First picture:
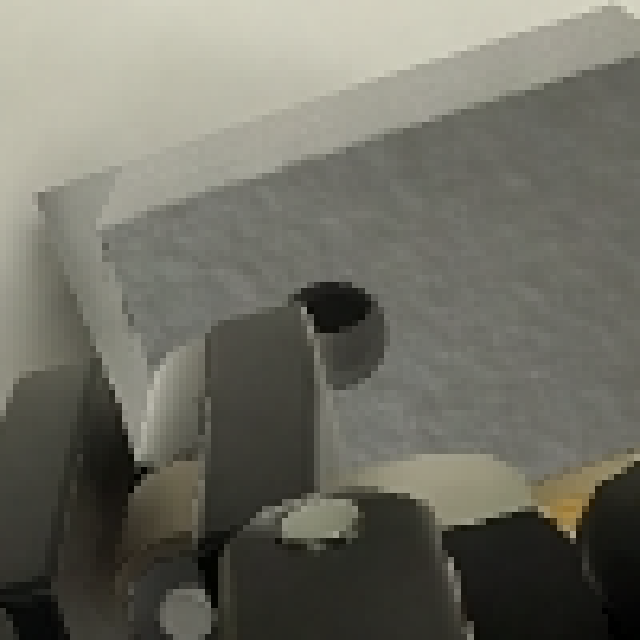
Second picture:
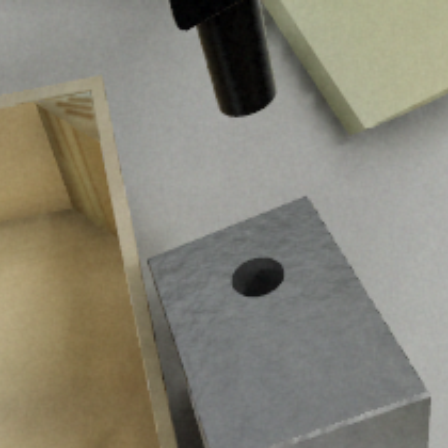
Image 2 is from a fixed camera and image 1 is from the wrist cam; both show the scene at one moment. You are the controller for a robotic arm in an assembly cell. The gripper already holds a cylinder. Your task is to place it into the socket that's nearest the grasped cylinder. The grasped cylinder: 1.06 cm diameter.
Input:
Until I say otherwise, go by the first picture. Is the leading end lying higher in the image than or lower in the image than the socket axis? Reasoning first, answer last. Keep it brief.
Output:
Leading end at (214, 397), socket at (331, 336)
Gap along the axis ≈ 35.3 mm
Pushed straight in, it lands at (228, 297)
Its miss has a component of 38.7 px toward the top of the picture
Scale that way ≈ 9.77 px/mm
Offset = 38.7 / 9.77 = 4.0 mm
Answer: Higher

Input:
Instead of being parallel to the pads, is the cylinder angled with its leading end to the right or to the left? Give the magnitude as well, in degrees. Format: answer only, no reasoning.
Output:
1° right

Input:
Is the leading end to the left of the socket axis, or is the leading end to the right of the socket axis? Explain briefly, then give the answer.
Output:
Leading end at (214, 397), socket at (331, 336)
Gap along the axis ≈ 35.3 mm
Pushed straight in, it lands at (228, 297)
Its miss has a component of 102.7 px to the left
Scale that way ≈ 10.09 px/mm
Offset = 102.7 / 10.09 = 10.2 mm
Answer: Left

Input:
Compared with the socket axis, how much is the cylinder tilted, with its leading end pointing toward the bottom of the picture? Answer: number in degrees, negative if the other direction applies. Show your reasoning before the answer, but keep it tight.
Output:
Leading end at (214, 397)
30 mm back along its center line: (197, 532)
If it were straight, that would be at (198, 520)
The difference has a component of 11.9 px toward the bottom of the picture
At about 13.57 px/mm, that's 11.9 / 13.57 = 0.9 mm
Its back end leans asin(0.9 / 30) = 2° that way, so its leading end points toward the top of the picture
Answer: -2
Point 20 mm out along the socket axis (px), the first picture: (334, 392)
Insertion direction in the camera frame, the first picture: [0.02, -0.33, 0.94]
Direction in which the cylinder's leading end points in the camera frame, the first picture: [0.02, -0.36, 0.93]
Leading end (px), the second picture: (247, 98)
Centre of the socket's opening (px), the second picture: (257, 276)
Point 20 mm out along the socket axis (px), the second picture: (240, 205)
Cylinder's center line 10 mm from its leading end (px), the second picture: (235, 46)
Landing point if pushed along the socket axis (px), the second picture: (276, 240)

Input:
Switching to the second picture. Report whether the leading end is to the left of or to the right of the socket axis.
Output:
Right

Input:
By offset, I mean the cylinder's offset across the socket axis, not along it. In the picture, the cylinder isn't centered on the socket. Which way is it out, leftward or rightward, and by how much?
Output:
Rightward, 5.5 mm

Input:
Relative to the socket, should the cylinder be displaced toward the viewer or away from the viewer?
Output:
Toward the viewer

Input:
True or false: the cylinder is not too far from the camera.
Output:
False
